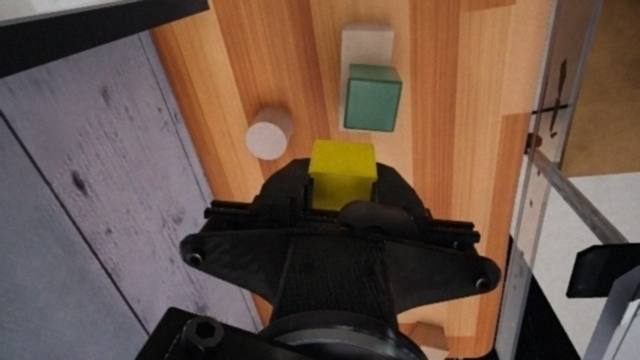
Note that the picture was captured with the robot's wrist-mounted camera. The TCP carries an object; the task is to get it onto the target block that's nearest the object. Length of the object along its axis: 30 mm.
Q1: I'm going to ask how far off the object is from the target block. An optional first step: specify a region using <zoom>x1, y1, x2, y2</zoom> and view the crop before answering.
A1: <zoom>260, 50, 460, 250</zoom>
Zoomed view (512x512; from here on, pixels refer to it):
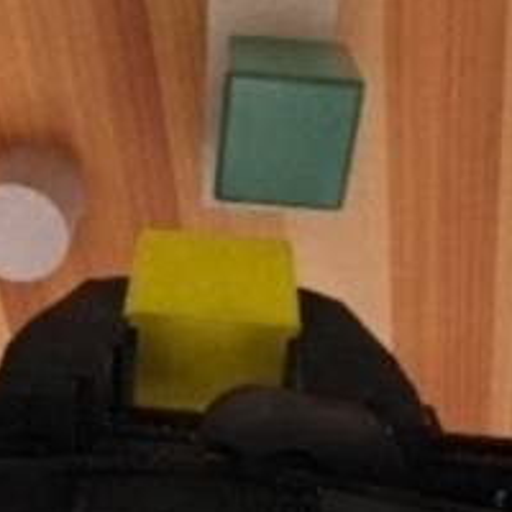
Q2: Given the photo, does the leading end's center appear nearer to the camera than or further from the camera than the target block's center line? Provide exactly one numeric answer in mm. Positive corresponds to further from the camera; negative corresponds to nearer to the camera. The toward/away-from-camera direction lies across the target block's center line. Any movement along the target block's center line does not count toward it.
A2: 20.8
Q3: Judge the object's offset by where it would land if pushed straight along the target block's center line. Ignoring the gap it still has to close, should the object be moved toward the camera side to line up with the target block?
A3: Yes
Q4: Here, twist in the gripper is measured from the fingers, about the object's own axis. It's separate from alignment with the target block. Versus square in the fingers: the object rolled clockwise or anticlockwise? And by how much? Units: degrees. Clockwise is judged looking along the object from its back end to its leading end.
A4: clockwise, 1°
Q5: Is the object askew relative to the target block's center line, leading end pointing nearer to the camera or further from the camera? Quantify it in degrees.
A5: nearer, 1°
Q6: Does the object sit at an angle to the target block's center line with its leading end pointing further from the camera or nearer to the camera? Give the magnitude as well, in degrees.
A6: nearer, 1°
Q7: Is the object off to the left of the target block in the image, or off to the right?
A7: It's off to the left.
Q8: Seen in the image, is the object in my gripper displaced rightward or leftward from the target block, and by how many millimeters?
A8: Leftward, 15.4 mm
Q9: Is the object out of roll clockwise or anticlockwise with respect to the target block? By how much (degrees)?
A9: 0°
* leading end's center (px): [210, 295]
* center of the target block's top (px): [286, 145]
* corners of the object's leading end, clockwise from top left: [140, 225], [293, 238], [274, 360], [134, 347]
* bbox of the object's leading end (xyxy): [134, 225, 293, 360]
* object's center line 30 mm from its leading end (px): [204, 387]
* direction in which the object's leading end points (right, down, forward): [0.08, -0.55, 0.83]
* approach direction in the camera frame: [0.09, -0.53, 0.84]
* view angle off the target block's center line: 20°
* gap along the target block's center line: 25.5 mm
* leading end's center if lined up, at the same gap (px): [291, 195]
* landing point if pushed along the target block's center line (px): [214, 237]
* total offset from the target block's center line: 25.9 mm
